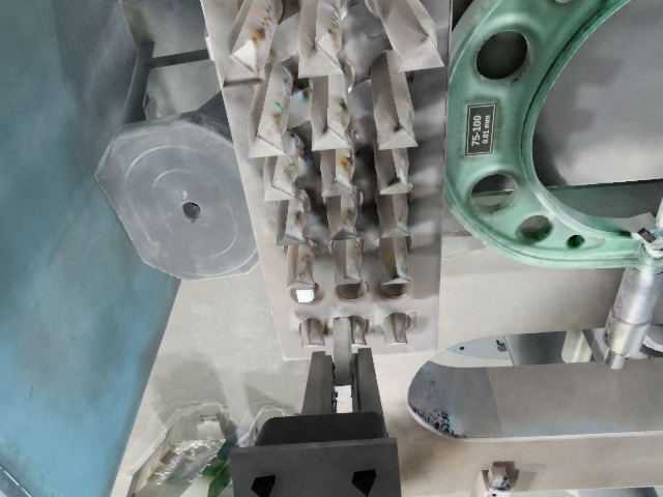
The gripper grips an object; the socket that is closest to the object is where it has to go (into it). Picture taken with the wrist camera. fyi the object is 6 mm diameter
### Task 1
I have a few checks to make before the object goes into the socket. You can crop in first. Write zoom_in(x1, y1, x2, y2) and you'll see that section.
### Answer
zoom_in(260, 250, 430, 420)
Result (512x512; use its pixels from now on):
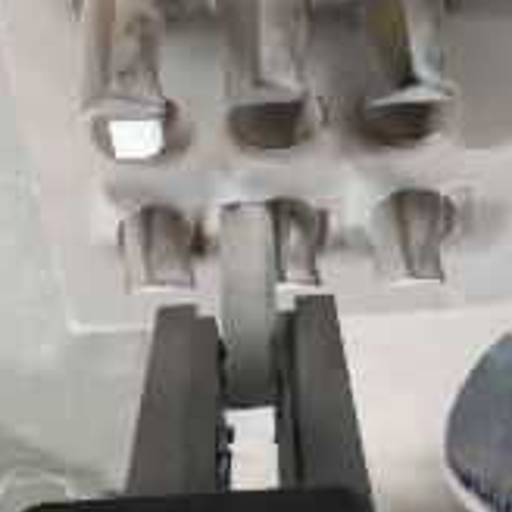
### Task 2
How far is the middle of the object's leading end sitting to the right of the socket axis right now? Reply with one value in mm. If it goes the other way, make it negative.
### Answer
-3.7
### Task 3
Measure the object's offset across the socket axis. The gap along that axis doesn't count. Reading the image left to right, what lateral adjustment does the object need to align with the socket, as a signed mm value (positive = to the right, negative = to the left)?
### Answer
+3.7 mm
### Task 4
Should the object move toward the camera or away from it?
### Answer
toward
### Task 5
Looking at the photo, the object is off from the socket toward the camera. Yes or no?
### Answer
No
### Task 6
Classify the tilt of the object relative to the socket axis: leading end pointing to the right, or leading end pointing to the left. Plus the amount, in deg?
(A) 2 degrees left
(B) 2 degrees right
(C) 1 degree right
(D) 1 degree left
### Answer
A
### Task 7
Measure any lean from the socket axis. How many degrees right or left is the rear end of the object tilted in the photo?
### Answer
2° right.
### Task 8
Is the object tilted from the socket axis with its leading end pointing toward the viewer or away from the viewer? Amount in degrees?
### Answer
Toward, 10 degrees
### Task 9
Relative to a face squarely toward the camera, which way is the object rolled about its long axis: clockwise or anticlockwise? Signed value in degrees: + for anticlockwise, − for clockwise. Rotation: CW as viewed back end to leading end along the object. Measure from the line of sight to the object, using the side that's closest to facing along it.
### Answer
4
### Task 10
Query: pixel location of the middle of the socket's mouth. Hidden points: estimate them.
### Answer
(275, 120)
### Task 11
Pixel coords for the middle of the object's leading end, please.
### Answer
(246, 215)
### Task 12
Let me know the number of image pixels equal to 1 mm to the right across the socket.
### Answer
8.0
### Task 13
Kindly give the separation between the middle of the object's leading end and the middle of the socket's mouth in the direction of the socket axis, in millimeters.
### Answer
14.4 mm
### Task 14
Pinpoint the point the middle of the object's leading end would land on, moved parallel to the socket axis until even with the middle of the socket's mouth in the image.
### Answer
(245, 132)
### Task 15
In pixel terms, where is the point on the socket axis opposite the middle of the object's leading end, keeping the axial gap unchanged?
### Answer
(277, 203)
